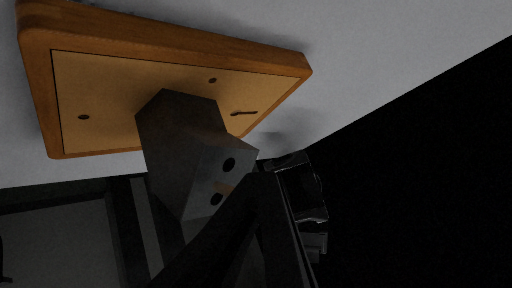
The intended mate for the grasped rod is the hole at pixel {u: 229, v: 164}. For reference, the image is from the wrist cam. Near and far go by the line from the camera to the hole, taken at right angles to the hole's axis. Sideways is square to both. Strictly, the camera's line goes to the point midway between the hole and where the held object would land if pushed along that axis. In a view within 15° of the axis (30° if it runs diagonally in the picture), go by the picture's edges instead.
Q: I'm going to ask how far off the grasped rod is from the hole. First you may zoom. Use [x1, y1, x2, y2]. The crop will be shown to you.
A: [160, 130, 260, 230]
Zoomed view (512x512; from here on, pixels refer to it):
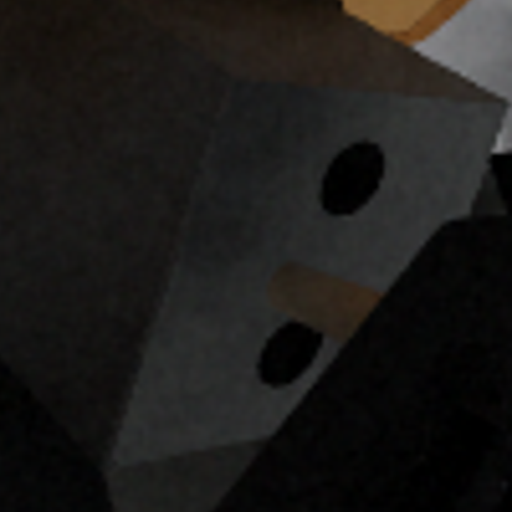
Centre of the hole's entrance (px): (353, 178)
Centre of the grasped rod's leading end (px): (285, 285)
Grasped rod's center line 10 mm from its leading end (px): (355, 316)
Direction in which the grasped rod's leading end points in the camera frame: [-0.77, -0.18, 0.61]
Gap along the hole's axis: 6 mm
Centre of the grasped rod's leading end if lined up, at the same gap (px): (390, 204)
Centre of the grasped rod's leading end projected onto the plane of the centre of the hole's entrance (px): (248, 256)

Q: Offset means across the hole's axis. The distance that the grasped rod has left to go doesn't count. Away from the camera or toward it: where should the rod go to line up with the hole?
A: Away from it

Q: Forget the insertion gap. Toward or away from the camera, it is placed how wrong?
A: Too much toward the camera

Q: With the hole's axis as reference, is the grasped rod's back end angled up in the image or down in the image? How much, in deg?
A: 11.2° up

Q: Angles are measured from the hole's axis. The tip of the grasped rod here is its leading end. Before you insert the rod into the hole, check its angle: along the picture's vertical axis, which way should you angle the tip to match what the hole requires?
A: Up
